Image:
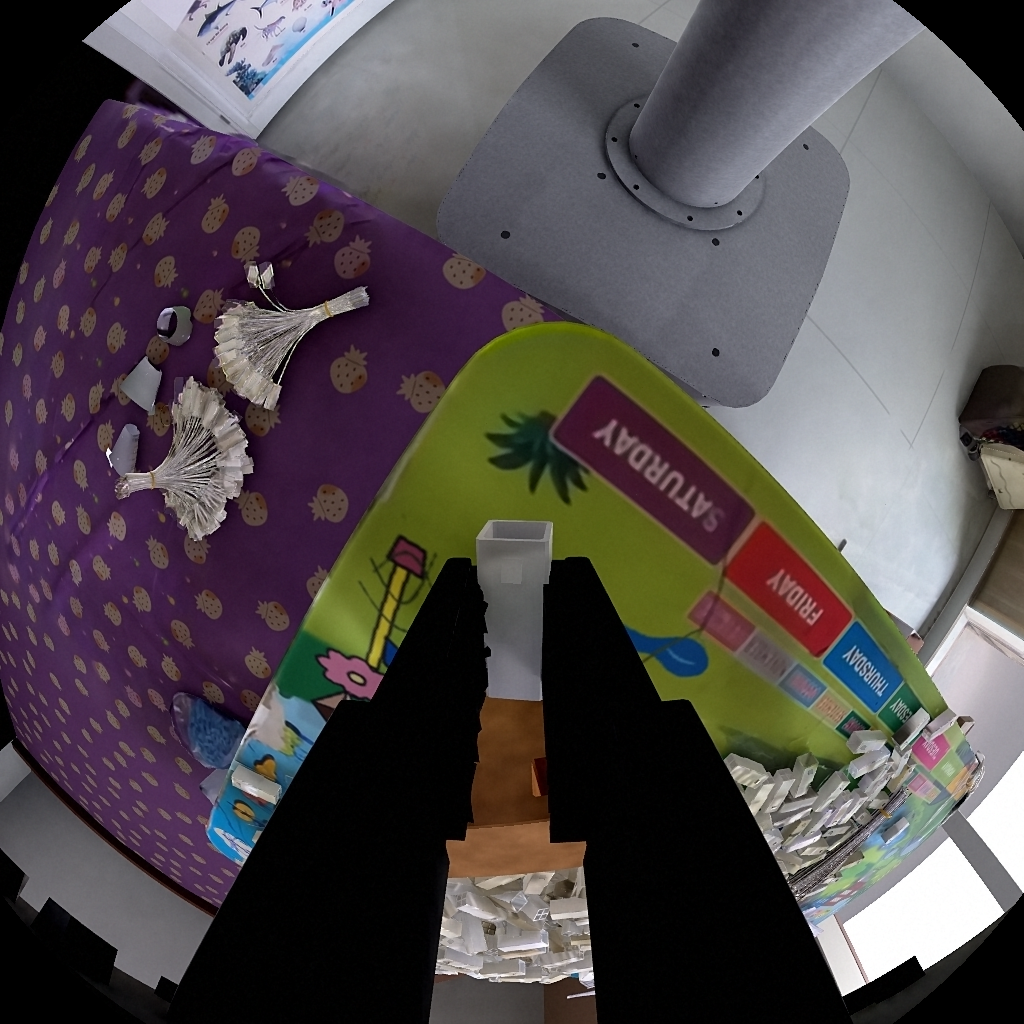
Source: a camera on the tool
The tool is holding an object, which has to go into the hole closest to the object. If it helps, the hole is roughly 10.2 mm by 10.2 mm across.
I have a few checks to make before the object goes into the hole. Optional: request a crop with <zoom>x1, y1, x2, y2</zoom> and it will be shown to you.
<zoom>360, 420, 780, 840</zoom>
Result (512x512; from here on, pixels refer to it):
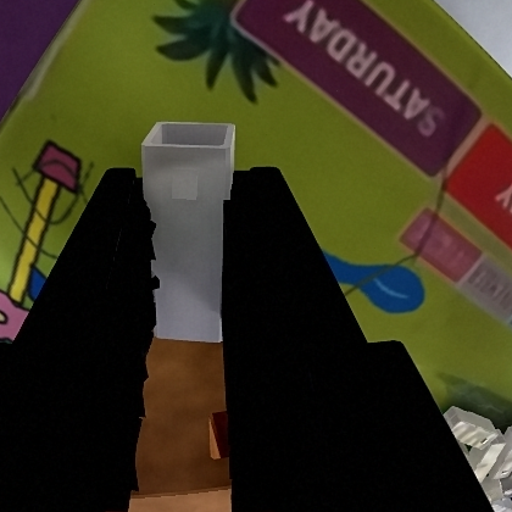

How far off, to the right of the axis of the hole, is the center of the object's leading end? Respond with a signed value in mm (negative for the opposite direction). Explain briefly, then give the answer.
Leading end at (192, 320), hole at (241, 430)
Gap along the axis ≈ 24.2 mm
Pushed straight in, it lands at (222, 435)
Its miss has a component of 20.2 px to the left
Scale that way ≈ 6.39 px/mm
Offset = 20.2 / 6.39 = 3.2 mm
Final answer: -3.2

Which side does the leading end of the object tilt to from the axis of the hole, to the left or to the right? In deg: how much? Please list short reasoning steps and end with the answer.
Leading end at (192, 320)
20 mm back along its center line: (191, 182)
If it were straight, that would be at (159, 185)
The difference has a component of 31.5 px to the right
At about 8.51 px/mm, that's 31.5 / 8.51 = 3.7 mm
Its rear end leans asin(3.7 / 20) = 11° that way, so its leading end points to the left
Final answer: 11° left

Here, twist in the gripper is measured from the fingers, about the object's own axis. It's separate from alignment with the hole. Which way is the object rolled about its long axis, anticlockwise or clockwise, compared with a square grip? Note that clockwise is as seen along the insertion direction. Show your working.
Across its leading end, its midline runs from (159, 317) to (225, 322)
Square in the fingers, that would run from (159, 320) to (225, 320)
So it's rolled about 7° clockwise
Final answer: clockwise

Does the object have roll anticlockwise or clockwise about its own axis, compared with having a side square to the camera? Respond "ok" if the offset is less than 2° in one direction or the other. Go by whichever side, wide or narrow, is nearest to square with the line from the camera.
clockwise

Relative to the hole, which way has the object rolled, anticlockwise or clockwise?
clockwise

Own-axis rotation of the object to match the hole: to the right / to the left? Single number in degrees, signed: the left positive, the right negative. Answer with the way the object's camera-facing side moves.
-8

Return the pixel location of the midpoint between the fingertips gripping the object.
(193, 225)

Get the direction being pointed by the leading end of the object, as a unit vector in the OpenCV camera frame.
[0.01, 0.97, 0.25]

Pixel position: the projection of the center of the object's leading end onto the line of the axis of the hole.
(215, 315)
